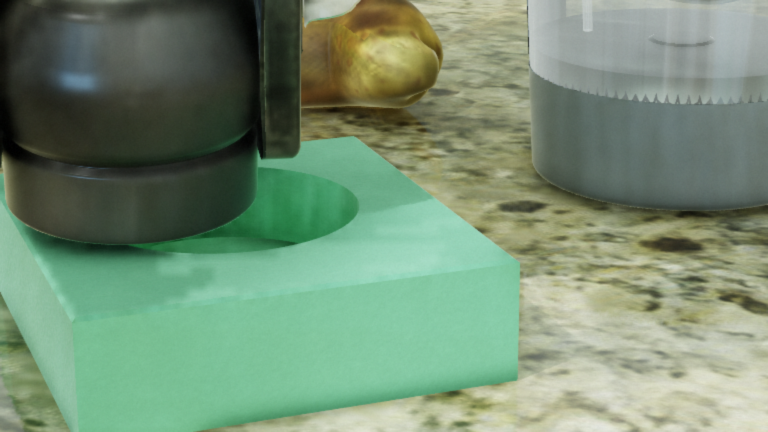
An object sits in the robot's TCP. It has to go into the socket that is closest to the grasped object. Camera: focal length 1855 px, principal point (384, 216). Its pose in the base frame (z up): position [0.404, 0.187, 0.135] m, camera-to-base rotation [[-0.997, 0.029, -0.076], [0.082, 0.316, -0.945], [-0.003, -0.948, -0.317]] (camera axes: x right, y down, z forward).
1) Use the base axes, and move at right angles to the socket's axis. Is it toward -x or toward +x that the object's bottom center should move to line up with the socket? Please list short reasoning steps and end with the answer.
Move to the right ≈ 16.6 mm, along [-1.00, -0.04, 0.00]
Move further from the camera ≈ 4.1 mm, along [0.04, -1.00, 0.00]
x: 16.6 × -1.0 + 4.1 × 0.04 = -16.4 mm
Answer: -x

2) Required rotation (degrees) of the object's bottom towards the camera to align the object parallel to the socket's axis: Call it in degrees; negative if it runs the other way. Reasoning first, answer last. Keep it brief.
If it were straight, the object would be seen about 72° from end-on
It's seen about 67° from end-on
Its top leans 72 - 67 = 5° nearer to the camera, so its bottom points further from the camera
Answer: +5

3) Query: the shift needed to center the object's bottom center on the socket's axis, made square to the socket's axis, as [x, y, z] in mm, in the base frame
[-16.4, -4.7, 0.0]

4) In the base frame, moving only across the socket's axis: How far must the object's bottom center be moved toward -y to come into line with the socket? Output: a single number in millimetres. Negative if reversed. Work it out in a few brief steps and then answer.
Move to the right ≈ 16.6 mm, along [-1.00, -0.04, 0.00]
Move further from the camera ≈ 4.1 mm, along [0.04, -1.00, 0.00]
y: 16.6 × -0.04 + 4.1 × -1.0 = -4.8 mm
Answer: +4.8

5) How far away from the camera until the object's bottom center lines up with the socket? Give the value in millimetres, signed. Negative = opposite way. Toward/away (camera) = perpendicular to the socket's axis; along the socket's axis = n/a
+4.1

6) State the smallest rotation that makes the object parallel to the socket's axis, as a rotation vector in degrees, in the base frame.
[5, 1, 0]

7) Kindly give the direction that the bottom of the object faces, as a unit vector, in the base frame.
[0.01, -0.09, -1.00]

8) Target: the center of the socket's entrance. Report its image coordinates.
(220, 206)

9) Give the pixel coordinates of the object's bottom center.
(132, 194)

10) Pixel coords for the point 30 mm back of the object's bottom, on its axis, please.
(125, 42)

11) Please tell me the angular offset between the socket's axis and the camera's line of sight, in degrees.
72°

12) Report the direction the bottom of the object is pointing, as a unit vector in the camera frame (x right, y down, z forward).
[-0.01, 0.92, 0.40]

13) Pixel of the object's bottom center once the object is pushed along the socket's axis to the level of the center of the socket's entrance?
(133, 217)
